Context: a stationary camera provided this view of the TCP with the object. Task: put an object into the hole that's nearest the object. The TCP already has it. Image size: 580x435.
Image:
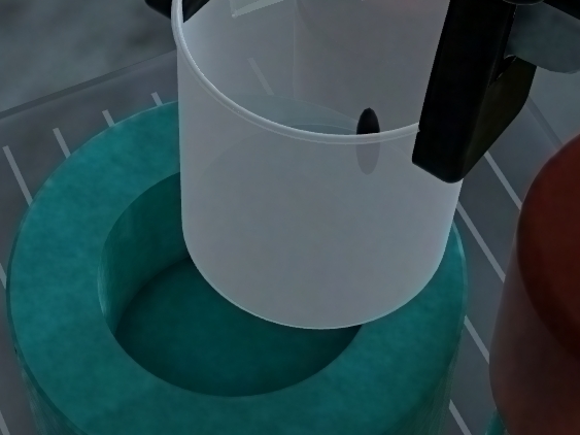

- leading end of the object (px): (314, 221)
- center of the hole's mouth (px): (235, 273)
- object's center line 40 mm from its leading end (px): (333, 56)
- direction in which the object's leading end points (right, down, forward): [-0.01, 0.59, 0.81]
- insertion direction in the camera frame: [0.04, 0.54, 0.84]
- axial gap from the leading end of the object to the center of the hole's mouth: 11.5 mm
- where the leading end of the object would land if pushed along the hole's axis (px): (313, 258)

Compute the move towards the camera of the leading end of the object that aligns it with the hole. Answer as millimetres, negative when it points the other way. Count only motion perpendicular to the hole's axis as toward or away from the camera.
2.9

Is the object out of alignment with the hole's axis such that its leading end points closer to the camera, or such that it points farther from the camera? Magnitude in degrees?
closer, 3.5°

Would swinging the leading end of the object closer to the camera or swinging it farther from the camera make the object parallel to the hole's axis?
farther

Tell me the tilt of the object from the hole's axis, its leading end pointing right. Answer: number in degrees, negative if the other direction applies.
-3.1

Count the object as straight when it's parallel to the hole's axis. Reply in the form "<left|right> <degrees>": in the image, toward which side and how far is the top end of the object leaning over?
right 3.1
